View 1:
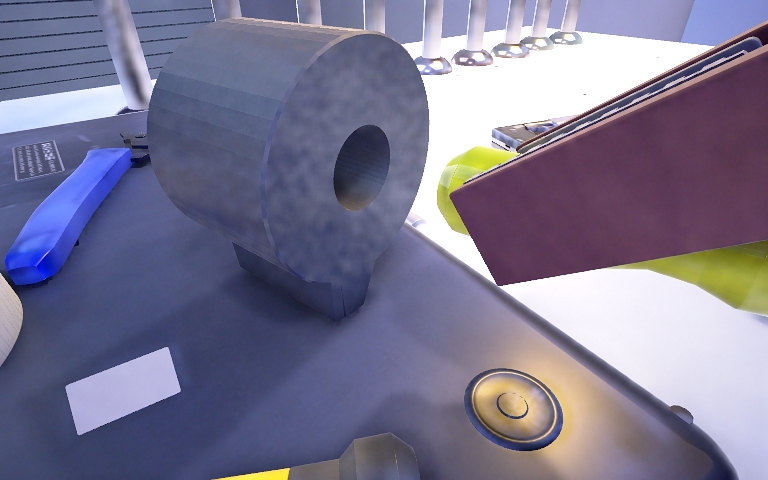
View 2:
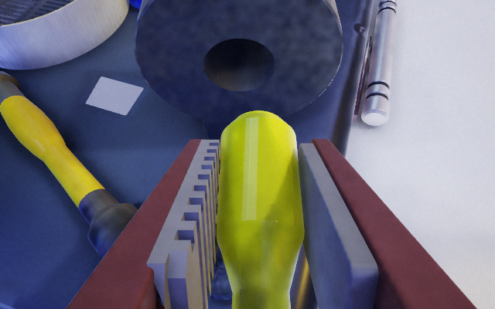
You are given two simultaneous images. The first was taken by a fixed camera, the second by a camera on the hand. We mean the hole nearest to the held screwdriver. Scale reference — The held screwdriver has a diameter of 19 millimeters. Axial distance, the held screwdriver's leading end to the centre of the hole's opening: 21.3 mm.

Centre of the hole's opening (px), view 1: (363, 169)
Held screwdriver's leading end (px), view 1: (451, 185)
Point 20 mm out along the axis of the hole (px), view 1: (435, 192)
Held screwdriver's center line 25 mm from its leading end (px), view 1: (568, 215)
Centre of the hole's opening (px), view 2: (239, 67)
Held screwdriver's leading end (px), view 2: (257, 126)
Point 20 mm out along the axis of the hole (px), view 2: (239, 123)
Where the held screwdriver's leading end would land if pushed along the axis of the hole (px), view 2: (255, 66)
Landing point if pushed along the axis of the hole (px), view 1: (375, 162)
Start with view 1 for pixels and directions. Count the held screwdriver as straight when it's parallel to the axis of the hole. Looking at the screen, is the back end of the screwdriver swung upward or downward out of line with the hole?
upward
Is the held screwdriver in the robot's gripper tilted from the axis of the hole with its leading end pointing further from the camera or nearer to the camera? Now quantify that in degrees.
2 degrees further
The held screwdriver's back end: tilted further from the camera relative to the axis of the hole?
No
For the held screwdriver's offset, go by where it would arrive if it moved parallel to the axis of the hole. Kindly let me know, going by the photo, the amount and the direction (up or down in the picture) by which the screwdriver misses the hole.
Up, 2 mm
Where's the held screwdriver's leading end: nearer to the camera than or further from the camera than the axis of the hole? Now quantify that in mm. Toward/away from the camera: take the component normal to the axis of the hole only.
4 mm further
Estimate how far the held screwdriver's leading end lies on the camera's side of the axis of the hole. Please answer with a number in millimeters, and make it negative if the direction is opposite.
-4
